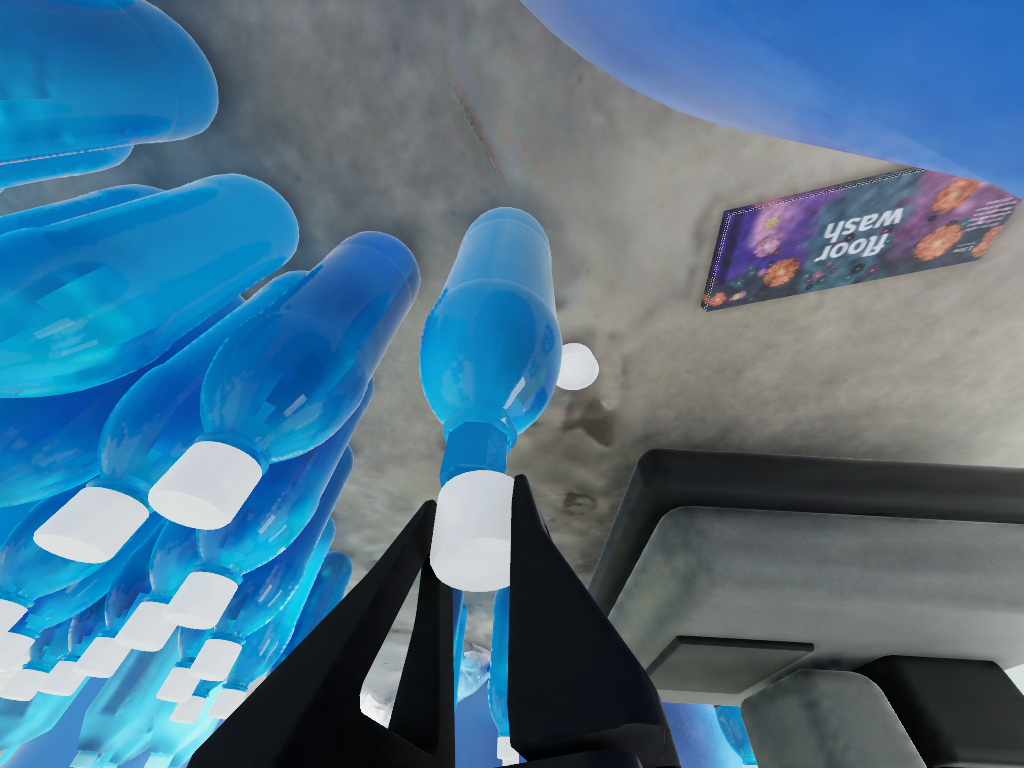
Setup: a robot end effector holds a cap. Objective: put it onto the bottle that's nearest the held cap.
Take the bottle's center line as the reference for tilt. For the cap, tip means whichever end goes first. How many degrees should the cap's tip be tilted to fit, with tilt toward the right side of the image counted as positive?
5°

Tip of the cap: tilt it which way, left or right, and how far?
5° to the right

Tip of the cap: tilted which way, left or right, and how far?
5° to the left

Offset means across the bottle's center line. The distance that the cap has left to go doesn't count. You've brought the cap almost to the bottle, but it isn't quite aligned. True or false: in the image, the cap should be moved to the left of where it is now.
True

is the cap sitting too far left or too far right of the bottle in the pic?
too far right

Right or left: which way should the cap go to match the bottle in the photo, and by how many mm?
Left, 4.2 mm

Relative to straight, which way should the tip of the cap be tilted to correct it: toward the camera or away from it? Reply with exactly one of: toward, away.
toward
